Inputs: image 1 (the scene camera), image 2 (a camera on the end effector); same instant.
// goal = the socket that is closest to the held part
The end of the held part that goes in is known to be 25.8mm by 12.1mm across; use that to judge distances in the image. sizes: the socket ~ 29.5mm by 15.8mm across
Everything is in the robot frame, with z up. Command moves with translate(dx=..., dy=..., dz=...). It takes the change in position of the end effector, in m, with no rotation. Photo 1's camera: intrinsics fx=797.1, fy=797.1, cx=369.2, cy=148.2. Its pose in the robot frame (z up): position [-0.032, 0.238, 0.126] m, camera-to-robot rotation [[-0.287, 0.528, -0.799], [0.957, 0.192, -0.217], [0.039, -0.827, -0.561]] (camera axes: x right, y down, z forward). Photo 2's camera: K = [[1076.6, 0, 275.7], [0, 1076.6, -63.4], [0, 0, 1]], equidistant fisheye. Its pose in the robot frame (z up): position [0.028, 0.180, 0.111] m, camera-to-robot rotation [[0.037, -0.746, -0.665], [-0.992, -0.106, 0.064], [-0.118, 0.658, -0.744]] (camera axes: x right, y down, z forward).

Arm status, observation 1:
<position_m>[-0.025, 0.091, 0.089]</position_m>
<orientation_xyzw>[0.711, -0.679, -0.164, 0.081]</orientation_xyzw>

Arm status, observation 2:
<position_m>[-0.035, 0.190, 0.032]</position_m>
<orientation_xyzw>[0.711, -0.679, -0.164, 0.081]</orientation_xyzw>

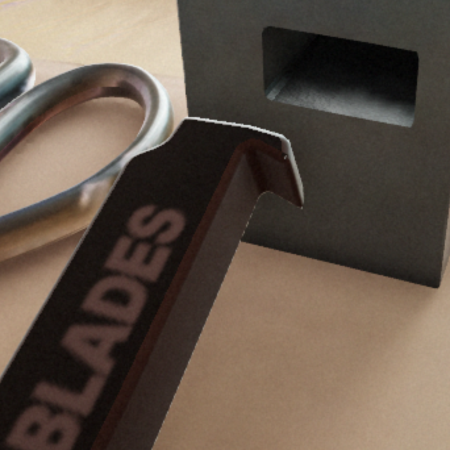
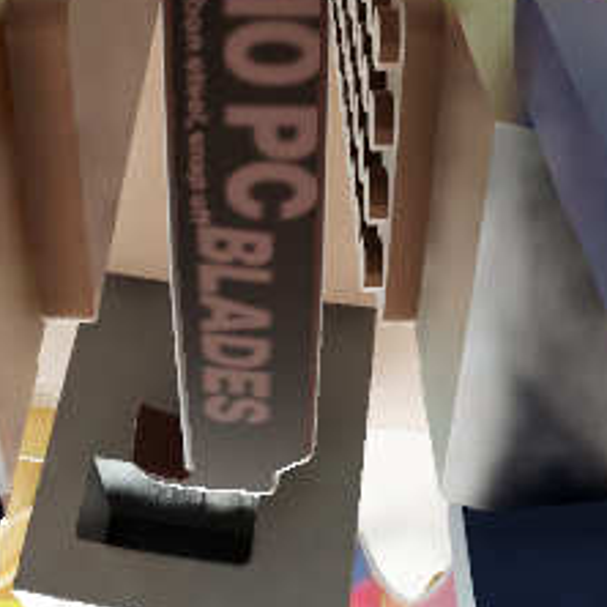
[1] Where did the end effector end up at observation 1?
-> [-0.025, 0.091, 0.089]
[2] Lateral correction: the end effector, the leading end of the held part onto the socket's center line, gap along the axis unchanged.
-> translate(dx=0.000, dy=0.010, dz=0.002)
